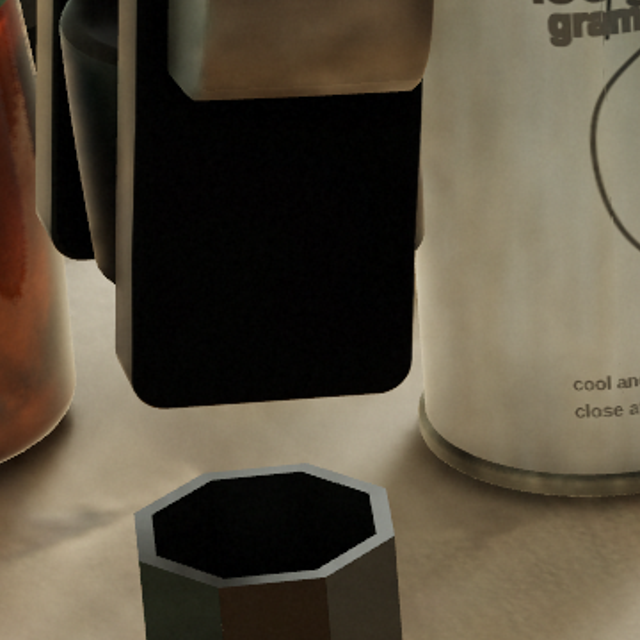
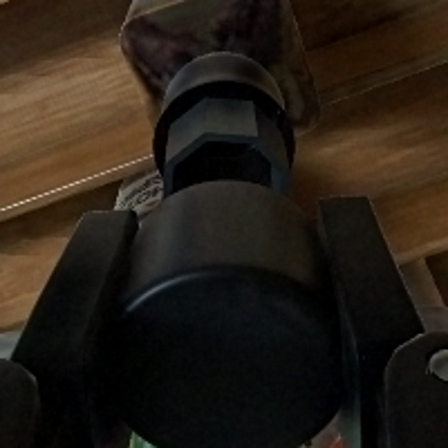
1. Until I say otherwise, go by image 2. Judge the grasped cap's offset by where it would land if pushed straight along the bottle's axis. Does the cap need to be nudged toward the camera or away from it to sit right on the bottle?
Away from it
